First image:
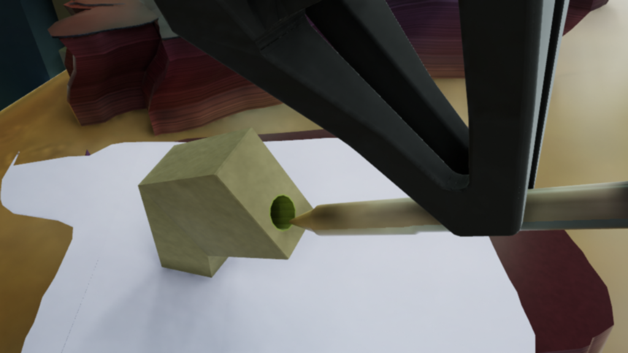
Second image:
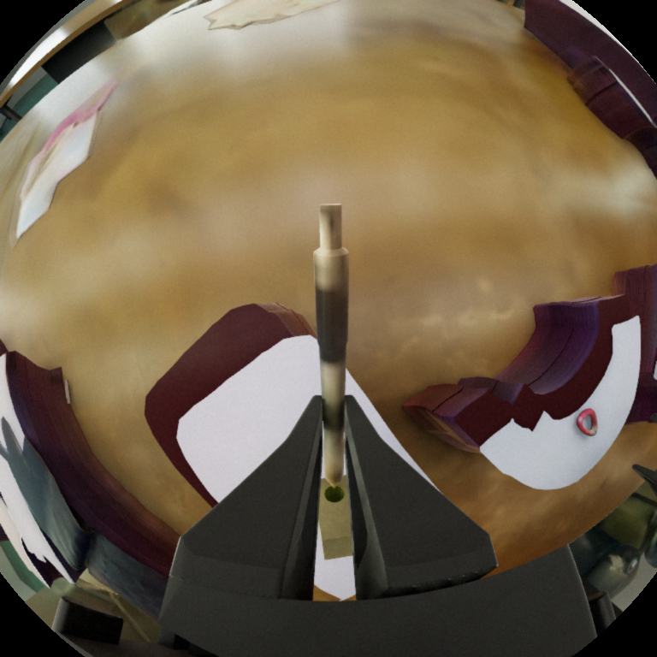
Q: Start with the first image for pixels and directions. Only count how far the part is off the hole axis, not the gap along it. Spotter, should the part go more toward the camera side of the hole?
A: Yes
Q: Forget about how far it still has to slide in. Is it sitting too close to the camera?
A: No
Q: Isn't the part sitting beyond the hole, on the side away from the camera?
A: Yes
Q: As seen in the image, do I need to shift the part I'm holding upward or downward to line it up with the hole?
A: upward
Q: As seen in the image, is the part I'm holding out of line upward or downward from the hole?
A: downward
